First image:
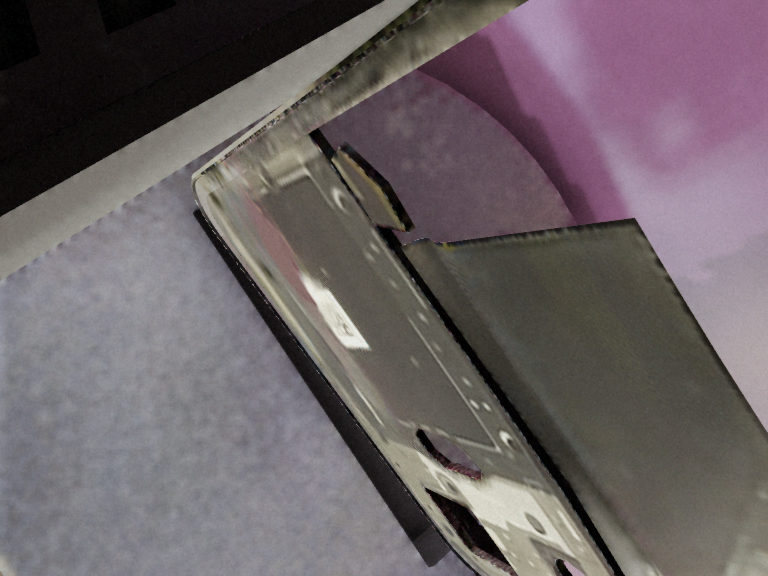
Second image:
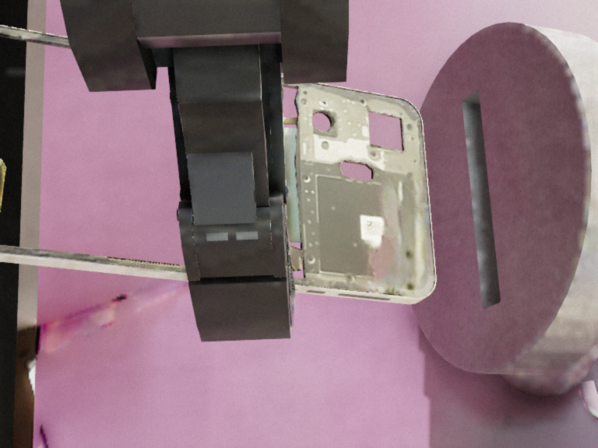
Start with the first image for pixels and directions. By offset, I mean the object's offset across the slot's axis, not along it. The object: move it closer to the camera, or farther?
Farther
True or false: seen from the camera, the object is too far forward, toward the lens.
True
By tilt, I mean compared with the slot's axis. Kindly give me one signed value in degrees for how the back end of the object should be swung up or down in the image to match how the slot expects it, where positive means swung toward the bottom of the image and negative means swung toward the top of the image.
-2°
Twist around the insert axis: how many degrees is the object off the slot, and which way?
4°, counterclockwise
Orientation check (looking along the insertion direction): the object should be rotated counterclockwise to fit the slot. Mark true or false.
False
